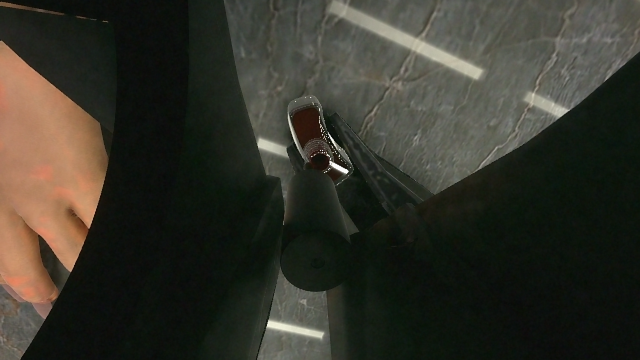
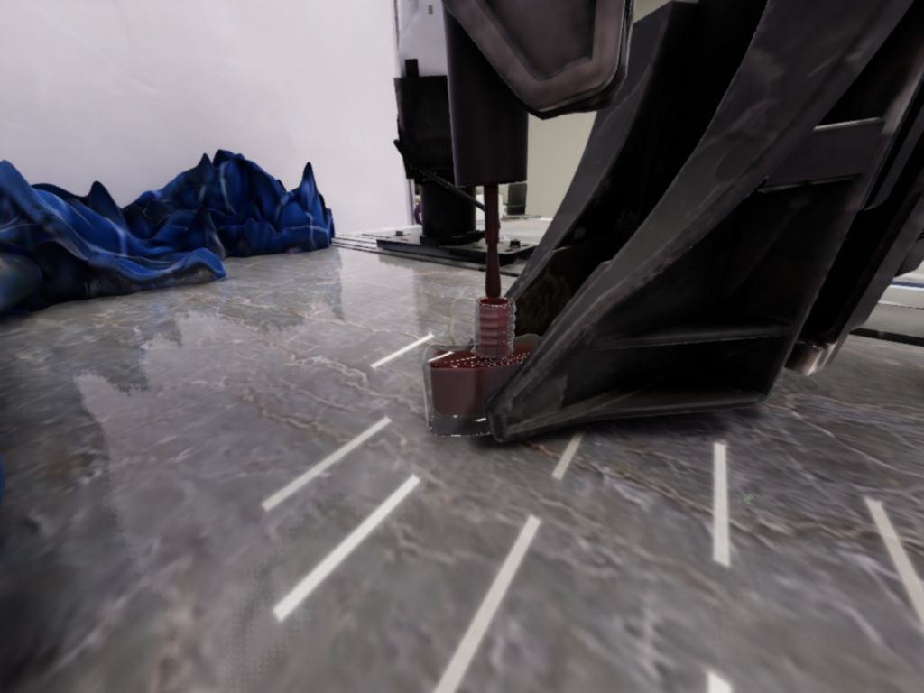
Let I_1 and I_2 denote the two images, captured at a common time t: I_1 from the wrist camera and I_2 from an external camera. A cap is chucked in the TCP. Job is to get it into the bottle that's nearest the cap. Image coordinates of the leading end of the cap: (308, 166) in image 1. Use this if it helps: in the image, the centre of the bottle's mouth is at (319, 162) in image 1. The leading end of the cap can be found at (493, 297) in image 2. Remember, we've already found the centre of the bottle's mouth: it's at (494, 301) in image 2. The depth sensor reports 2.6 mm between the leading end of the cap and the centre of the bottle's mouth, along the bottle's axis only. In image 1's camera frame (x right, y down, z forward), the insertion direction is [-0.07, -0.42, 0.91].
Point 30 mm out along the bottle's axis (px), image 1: (326, 197)
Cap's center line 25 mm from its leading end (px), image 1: (310, 191)
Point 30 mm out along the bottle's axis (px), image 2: (499, 171)
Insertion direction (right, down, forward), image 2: [0.01, 0.89, 0.46]
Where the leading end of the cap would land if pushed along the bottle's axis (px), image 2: (492, 307)
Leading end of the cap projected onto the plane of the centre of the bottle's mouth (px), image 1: (308, 163)
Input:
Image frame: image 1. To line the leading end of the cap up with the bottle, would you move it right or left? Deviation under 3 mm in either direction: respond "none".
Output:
Right
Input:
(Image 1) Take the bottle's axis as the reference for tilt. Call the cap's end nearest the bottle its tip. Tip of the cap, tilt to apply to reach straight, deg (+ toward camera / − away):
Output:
4°
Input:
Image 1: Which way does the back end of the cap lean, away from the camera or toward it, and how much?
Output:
Toward the camera, 4 degrees.
